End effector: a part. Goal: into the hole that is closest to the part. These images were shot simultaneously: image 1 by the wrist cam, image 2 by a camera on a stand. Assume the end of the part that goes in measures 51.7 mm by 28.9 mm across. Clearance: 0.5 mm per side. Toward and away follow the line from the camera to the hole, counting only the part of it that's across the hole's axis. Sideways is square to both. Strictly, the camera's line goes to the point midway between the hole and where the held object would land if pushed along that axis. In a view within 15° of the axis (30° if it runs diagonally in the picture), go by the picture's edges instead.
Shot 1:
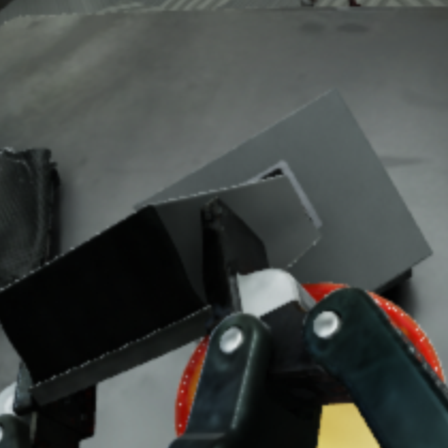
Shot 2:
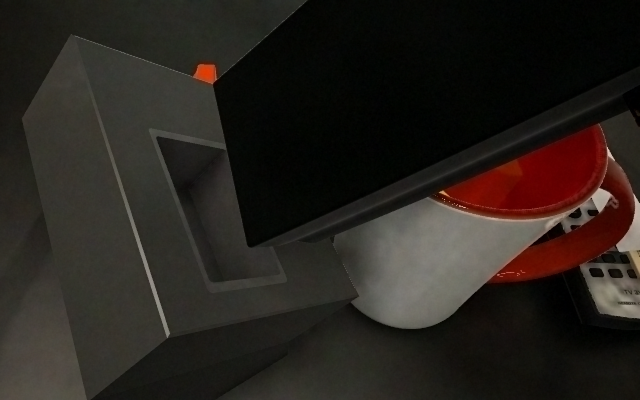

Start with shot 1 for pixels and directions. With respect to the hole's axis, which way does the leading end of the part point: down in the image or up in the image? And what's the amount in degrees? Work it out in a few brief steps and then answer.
Leading end at x=250, y=235
50 mm back along its center line: x=207, y=257
If it were straight, that would be at x=245, y=249
The difference has a component of 8.3 px down in the image
At about 3.04 px/mm, that's 8.3 / 3.04 = 2.7 mm
Its rear end leans asin(2.7 / 50) = 3° that way, so its leading end points up in the image
Final answer: Up, 3°

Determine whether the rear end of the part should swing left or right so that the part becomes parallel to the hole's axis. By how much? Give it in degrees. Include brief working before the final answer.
Leading end at x=250, y=235
50 mm back along its center line: x=207, y=257
If it were straight, that would be at x=245, y=249
The difference has a component of 38.2 px left
At about 3.1 px/mm, that's 38.2 / 3.1 = 12.3 mm
Its rear end leans asin(12.3 / 50) = 14° that way, so its leading end points right
Final answer: Right, 14°

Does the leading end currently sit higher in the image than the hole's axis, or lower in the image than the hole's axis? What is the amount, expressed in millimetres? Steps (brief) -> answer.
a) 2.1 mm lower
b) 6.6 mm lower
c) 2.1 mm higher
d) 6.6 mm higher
Leading end at x=250, y=235, hole at x=245, y=226
Gap along the axis ≈ 20.3 mm
Pushed straight in, it lands at x=251, y=231
Its miss has a component of 4.7 px down in the image
Scale that way ≈ 2.29 px/mm
Offset = 4.7 / 2.29 = 2.1 mm
Final answer: a

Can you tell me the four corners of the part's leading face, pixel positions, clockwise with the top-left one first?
x=181, y=233, x=286, y=172, x=323, y=236, x=214, y=294

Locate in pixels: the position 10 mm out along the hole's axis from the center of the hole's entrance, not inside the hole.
x=244, y=228

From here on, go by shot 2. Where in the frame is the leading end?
x=263, y=166

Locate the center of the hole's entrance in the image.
x=219, y=206

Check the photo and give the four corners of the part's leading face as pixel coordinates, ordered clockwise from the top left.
x=209, y=83, x=278, y=102, x=315, y=244, x=245, y=249

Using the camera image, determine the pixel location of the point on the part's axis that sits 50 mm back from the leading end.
x=397, y=84

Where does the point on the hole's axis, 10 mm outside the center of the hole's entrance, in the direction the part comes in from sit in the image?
x=238, y=188

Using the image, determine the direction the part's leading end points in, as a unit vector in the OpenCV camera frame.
[-0.72, 0.35, 0.60]

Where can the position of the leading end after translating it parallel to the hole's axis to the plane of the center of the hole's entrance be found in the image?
x=225, y=203

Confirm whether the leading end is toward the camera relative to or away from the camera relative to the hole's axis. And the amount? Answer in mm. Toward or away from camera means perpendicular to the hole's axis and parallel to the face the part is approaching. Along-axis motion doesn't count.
Away, 3.2 mm
